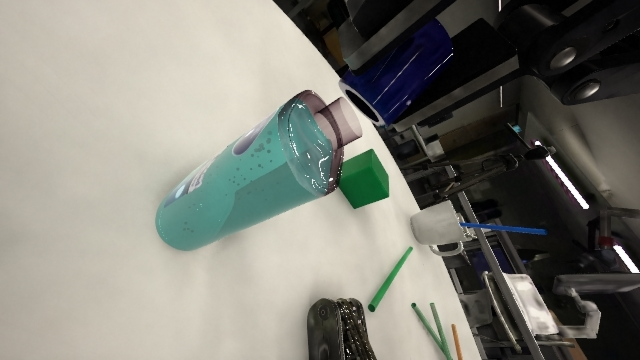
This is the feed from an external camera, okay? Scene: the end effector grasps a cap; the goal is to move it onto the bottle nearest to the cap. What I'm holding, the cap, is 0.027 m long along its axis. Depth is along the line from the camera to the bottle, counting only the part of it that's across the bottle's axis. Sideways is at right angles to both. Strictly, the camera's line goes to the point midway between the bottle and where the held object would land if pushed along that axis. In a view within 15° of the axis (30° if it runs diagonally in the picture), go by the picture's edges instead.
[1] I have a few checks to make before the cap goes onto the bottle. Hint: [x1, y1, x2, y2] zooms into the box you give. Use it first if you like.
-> [260, 0, 490, 230]
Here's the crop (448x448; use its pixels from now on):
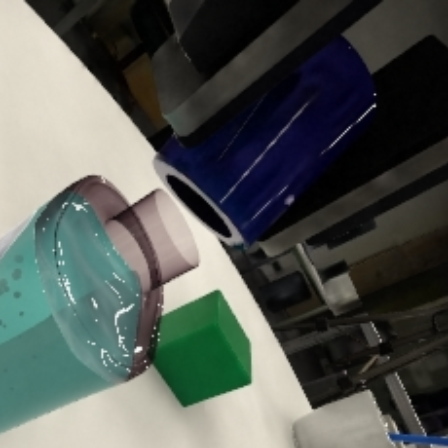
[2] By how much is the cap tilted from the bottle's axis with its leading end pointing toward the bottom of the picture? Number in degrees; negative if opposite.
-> 18
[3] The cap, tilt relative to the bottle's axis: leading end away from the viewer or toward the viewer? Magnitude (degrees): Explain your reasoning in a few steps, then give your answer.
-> If it were straight, the cap would be seen about 79° from end-on
It's seen about 101° from end-on
Its rear end leans 101 - 79 = 22° away from the viewer, so its leading end points toward the viewer
So: toward, 22°
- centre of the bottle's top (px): (129, 256)
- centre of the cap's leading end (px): (198, 206)
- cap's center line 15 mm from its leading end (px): (262, 136)
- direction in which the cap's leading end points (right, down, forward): [-0.67, 0.72, 0.17]
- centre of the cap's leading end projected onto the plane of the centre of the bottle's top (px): (128, 248)
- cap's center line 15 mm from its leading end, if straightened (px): (284, 156)
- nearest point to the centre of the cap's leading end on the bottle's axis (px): (200, 215)
